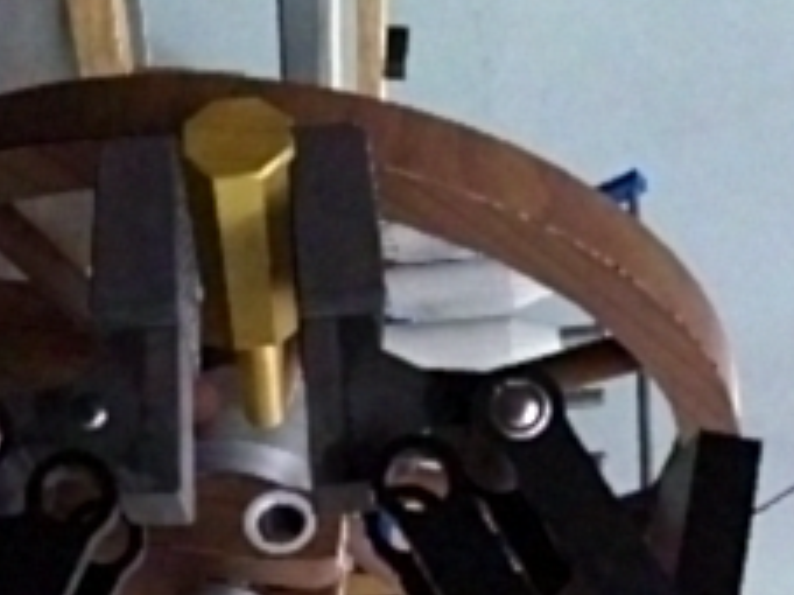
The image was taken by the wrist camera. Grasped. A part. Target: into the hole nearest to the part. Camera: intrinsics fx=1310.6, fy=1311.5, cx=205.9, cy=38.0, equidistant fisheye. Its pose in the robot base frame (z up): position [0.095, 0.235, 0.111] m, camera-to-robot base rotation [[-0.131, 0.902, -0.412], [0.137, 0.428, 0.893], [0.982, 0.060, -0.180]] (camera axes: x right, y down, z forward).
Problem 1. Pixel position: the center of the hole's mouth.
x=279, y=522
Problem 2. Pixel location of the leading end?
x=265, y=413
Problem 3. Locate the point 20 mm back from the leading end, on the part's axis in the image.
x=254, y=310
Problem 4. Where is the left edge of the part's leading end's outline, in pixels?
x=243, y=416
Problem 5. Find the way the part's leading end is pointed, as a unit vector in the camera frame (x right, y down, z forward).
[0.09, 0.75, 0.65]
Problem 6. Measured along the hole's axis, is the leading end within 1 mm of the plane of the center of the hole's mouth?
No
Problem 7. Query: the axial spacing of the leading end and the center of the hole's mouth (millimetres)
22
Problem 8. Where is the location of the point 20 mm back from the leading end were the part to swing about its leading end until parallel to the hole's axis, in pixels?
x=252, y=308
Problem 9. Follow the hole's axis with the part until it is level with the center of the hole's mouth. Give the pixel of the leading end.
x=276, y=506
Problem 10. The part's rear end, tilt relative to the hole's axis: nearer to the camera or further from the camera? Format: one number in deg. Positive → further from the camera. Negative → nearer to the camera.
-1
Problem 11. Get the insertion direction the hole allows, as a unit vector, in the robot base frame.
[0.41, 0.91, 0.03]
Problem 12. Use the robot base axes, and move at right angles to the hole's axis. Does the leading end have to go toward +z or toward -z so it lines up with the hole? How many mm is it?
1 mm +z
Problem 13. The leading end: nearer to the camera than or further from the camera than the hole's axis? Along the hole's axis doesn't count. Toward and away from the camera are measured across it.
Further
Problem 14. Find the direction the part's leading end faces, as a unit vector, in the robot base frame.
[0.40, 0.92, 0.01]
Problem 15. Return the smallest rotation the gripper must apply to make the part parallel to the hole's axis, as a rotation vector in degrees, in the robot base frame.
[1, 0, -1]
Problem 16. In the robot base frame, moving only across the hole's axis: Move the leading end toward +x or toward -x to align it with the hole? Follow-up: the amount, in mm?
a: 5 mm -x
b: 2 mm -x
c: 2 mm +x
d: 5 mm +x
c
